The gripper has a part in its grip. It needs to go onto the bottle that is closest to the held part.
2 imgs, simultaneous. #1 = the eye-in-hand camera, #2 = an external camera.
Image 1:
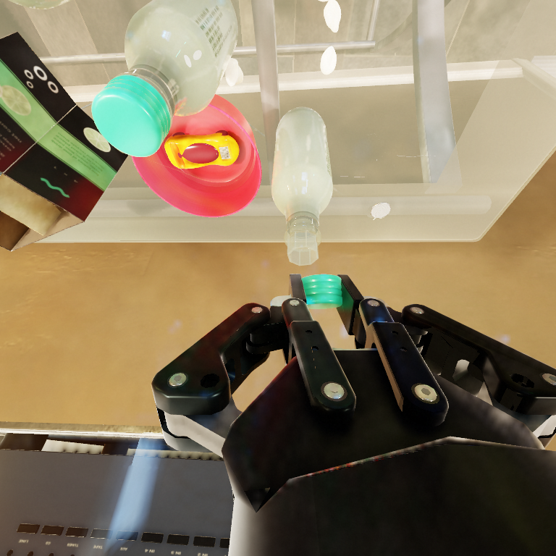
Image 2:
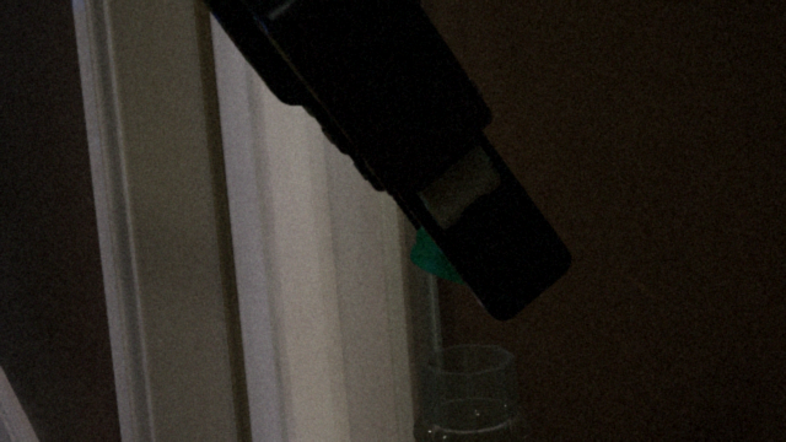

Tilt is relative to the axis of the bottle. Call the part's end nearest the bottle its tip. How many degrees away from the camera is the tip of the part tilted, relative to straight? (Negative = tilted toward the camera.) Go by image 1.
-20°
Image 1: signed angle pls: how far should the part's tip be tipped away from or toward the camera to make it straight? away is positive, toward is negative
+20°
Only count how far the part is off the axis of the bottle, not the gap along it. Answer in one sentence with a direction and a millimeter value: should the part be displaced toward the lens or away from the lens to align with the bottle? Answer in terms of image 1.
It should be displaced 4.9 mm toward the lens.
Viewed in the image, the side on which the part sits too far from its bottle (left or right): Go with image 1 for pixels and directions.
Right
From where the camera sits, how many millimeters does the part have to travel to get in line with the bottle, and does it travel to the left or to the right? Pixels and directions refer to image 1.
10.1 mm, to the left
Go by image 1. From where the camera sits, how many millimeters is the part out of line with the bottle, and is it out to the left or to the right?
10.1 mm, to the right
